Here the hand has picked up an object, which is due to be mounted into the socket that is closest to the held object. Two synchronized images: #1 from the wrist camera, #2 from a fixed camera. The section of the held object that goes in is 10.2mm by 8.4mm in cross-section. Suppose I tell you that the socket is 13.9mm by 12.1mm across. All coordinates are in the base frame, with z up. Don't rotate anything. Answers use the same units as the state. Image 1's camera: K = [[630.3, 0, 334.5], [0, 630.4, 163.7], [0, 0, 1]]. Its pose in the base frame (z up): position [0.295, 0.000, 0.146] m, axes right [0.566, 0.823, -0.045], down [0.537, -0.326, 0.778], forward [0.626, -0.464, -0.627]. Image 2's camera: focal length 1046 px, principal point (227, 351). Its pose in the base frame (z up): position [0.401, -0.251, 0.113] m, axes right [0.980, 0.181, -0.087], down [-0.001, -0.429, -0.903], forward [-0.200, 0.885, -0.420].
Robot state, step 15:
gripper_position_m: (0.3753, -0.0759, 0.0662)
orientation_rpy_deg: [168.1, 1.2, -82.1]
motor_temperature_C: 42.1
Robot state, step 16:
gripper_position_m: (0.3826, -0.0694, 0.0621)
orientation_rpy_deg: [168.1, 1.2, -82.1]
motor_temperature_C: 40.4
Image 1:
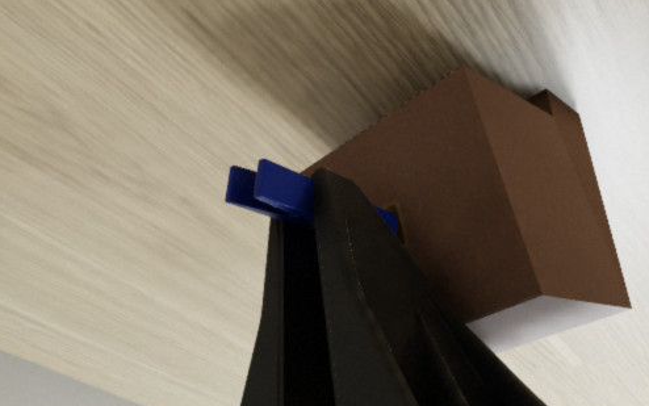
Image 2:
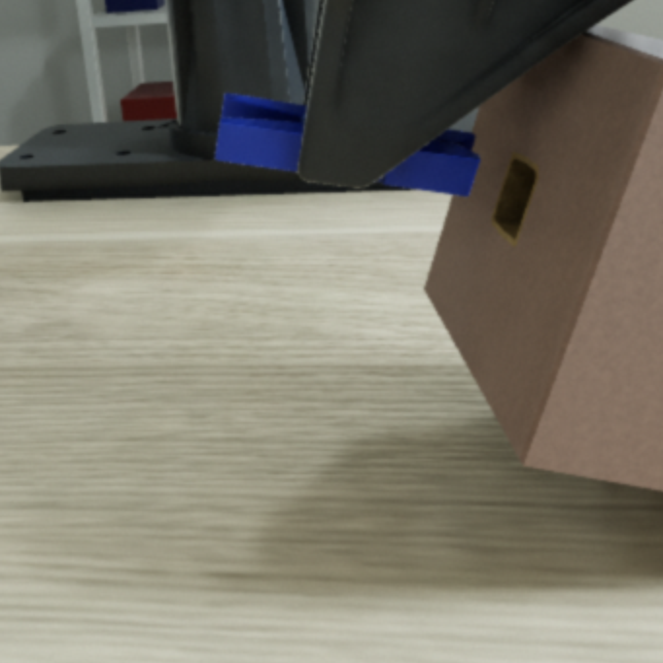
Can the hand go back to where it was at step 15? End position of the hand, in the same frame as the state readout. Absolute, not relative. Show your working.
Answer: Now at (0.3826, -0.0694, 0.0621)
Move by (-0.0073, -0.0065, 0.0041)
x: 0.3826 - 0.0073 = 0.3753
y: -0.0694 - 0.0065 = -0.0759
z: 0.0621 + 0.0041 = 0.0662
Answer: (0.3753, -0.0759, 0.0662)
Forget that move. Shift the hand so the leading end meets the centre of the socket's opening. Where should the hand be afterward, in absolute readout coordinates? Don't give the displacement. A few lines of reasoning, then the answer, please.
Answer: Now at (0.3826, -0.0694, 0.0621)
Move by (0.0069, -0.0047, -0.0045)
x: 0.3826 + 0.0069 = 0.3895
y: -0.0694 - 0.0047 = -0.0741
z: 0.0621 - 0.0045 = 0.0576
Answer: (0.3895, -0.0741, 0.0576)
